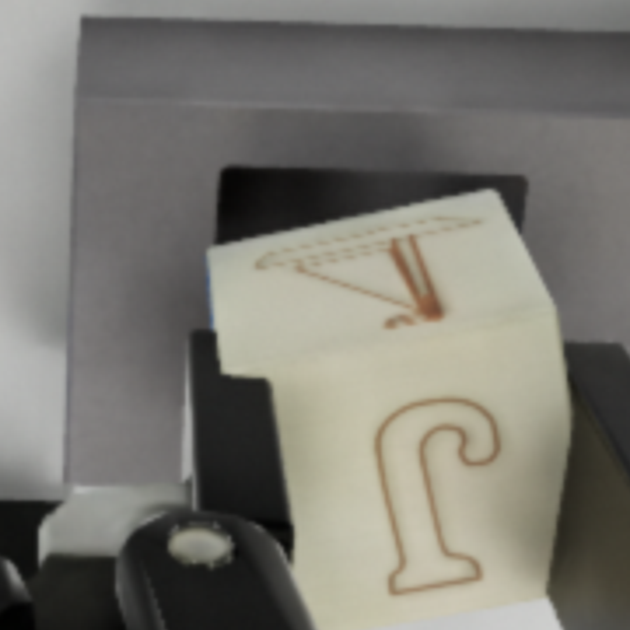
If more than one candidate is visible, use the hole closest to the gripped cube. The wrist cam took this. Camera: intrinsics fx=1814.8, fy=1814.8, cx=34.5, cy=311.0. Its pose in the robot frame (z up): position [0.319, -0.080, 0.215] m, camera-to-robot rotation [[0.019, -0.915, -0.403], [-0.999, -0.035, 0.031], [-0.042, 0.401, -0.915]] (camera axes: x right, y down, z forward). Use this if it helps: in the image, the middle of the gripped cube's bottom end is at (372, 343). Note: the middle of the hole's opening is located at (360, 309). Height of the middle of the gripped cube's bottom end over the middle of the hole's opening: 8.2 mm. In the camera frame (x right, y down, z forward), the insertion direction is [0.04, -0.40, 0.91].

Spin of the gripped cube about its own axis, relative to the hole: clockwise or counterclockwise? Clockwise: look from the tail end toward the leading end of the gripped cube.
counterclockwise
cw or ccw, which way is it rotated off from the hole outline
ccw
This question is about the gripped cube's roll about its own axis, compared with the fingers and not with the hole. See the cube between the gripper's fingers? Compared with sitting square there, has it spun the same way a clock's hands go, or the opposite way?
It has spun the opposite way to a clock's hands, by 15°.
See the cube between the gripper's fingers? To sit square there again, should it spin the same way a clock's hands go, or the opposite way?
It should spin the same way as a clock's hands, by 15°.
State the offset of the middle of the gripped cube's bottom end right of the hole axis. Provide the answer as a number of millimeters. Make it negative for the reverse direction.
0.1
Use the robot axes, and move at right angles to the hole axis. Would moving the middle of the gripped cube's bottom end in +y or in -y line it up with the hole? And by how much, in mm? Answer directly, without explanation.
+y, 0.2 mm
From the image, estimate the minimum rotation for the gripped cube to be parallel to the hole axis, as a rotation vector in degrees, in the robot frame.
[0, 1, 0]
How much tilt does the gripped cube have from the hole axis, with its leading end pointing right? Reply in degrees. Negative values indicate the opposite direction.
1
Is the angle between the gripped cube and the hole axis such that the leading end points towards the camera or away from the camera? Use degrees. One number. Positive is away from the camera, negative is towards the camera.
-1
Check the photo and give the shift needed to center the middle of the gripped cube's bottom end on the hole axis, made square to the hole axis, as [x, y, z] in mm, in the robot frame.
[0.2, 0.2, 0.0]
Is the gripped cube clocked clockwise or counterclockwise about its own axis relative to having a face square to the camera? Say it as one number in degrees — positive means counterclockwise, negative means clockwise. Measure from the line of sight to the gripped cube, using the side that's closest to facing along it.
-4
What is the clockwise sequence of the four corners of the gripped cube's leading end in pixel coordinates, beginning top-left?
(202, 245), (495, 184), (534, 437), (258, 489)
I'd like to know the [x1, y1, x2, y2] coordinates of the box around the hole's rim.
[202, 165, 529, 445]
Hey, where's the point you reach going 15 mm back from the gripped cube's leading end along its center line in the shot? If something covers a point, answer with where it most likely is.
(390, 410)
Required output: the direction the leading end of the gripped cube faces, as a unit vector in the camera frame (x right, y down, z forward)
[0.05, -0.42, 0.91]
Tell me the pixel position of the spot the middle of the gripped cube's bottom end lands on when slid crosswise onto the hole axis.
(369, 341)
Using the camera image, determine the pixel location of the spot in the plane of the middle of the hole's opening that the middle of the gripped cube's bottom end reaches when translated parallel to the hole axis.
(362, 312)
